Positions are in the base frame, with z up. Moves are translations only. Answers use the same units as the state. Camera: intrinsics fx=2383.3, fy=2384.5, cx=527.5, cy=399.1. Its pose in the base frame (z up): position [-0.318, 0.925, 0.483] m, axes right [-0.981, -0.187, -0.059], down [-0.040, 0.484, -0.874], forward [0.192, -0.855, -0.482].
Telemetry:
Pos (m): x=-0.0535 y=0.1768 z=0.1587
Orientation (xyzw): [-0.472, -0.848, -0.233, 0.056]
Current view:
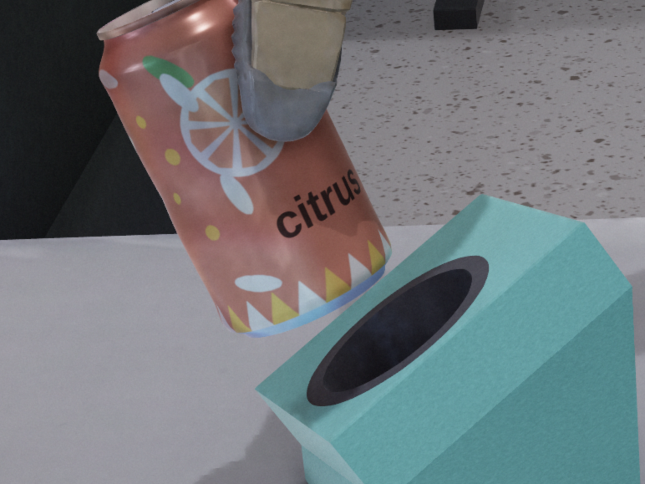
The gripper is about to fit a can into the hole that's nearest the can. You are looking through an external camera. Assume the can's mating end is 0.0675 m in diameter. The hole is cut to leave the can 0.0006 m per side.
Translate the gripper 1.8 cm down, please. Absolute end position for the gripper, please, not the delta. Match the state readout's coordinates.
x=-0.0535 y=0.1768 z=0.1407
